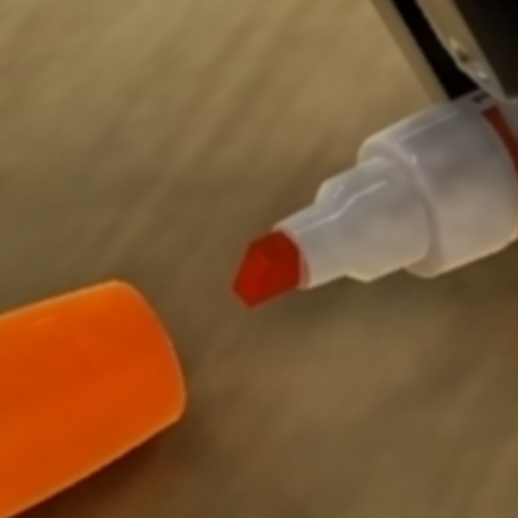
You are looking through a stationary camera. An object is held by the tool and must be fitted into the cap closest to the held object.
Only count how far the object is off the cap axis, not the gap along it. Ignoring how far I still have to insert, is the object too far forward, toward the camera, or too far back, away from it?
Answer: It's too far forward.

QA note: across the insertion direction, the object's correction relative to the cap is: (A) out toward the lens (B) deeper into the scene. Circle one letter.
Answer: B
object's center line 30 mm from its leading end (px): (480, 178)

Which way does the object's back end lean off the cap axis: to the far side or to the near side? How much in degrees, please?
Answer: near side, 1 degree

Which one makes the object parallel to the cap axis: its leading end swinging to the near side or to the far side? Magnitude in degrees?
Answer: near side, 1 degree
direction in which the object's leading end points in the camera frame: [-0.79, 0.38, -0.48]
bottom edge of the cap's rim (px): (173, 409)
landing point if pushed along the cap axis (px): (145, 329)
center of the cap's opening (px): (146, 349)
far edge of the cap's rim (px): (127, 358)

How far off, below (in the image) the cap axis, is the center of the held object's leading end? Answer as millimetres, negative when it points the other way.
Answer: -1.9

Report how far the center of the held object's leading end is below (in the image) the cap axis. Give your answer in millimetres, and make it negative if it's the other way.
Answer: -1.9
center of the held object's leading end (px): (239, 287)
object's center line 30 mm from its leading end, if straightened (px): (480, 180)
